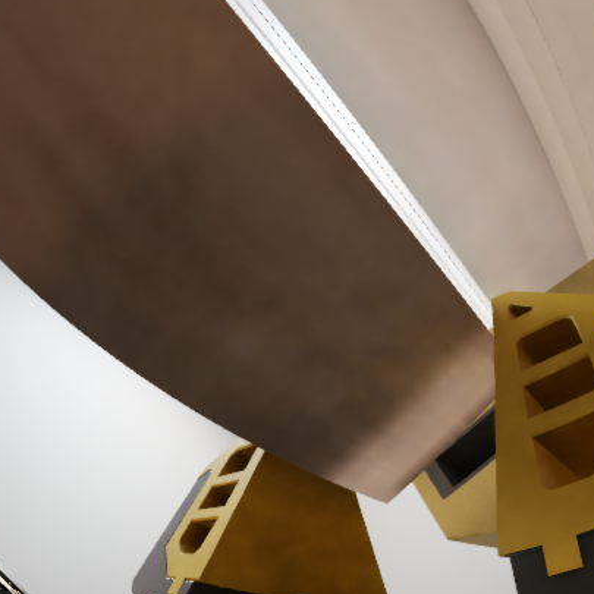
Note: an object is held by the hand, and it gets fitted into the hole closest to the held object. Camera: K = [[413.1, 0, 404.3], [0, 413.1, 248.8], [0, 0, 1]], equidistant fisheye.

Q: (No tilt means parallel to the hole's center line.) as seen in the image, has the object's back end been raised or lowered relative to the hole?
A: it's been raised.
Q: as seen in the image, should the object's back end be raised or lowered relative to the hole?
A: it should be lowered.
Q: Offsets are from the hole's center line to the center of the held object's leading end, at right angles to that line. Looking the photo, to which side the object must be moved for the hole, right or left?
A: Right
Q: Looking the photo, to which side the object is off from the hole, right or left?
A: Left
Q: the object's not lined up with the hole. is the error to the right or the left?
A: to the left
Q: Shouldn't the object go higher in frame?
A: Yes
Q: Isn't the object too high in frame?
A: No
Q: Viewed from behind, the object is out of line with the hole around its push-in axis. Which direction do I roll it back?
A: Clockwise
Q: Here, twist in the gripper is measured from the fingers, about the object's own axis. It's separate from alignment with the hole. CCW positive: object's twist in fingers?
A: +30°
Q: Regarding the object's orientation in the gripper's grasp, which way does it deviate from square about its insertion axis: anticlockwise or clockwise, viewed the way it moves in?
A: Anticlockwise
